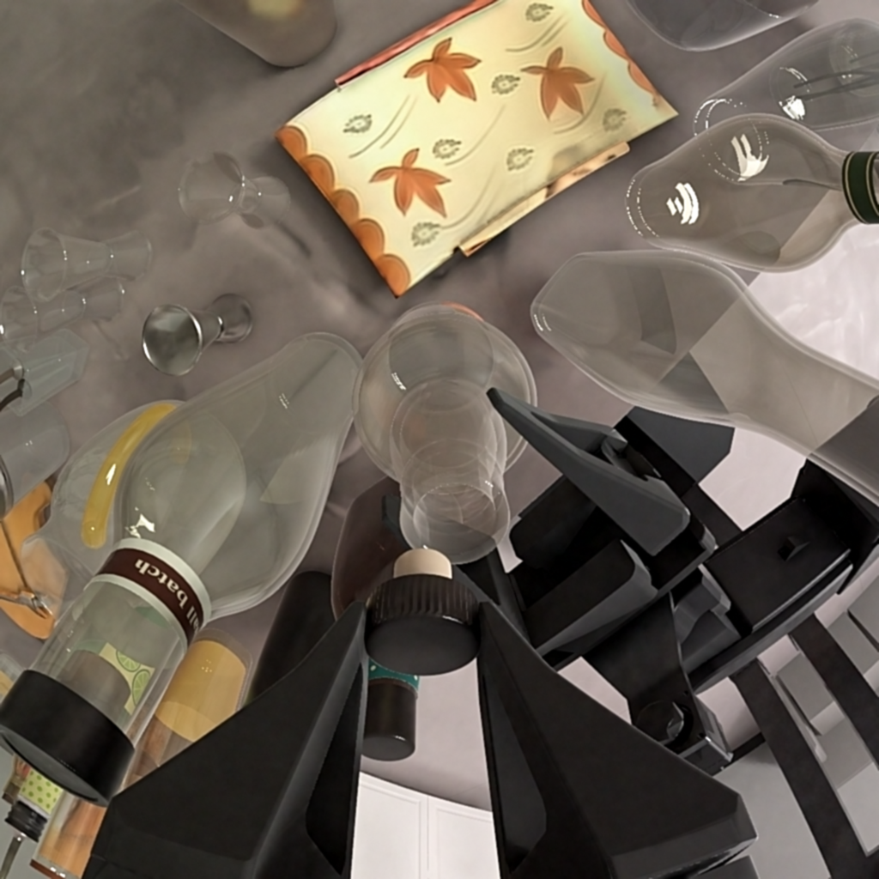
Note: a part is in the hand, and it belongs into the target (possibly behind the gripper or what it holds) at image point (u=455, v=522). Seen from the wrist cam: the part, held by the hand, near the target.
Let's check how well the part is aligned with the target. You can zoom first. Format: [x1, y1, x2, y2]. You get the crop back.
[320, 410, 550, 640]
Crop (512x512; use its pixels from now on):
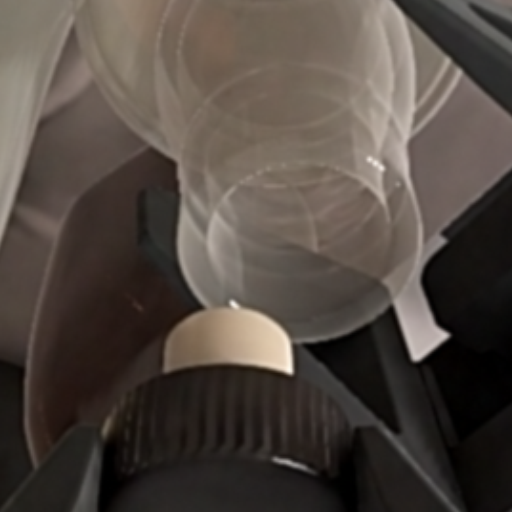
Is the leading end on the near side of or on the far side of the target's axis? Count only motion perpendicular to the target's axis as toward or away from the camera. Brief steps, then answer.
Leading end at (228, 346), target at (300, 248)
Gap along the axis ≈ 4.8 mm
Pushed straight in, it lands at (228, 323)
Its miss has a component of 72.3 px to the far side
Scale that way ≈ 6.52 px/mm
Offset = 72.3 / 6.52 = 11.1 mm
Final answer: far side
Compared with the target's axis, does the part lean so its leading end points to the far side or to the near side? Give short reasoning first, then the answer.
If it were straight, the part would be seen about 39° from end-on
It's seen about 47° from end-on
Its rear end leans 47 - 39 = 8° to the far side, so its leading end points to the near side
Final answer: near side
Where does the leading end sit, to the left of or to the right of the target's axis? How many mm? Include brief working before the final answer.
Leading end at (228, 346), target at (300, 248)
Gap along the axis ≈ 4.8 mm
Pushed straight in, it lands at (228, 323)
Its miss has a component of 74.2 px left
Scale that way ≈ 8.06 px/mm
Offset = 74.2 / 8.06 = 9.2 mm
Final answer: left, 9.2 mm
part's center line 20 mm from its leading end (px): (227, 477)
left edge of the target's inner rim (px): (205, 251)
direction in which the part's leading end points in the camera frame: [-0.02, -0.52, 0.86]
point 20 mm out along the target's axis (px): (309, 352)
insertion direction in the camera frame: [-0.02, -0.38, 0.92]
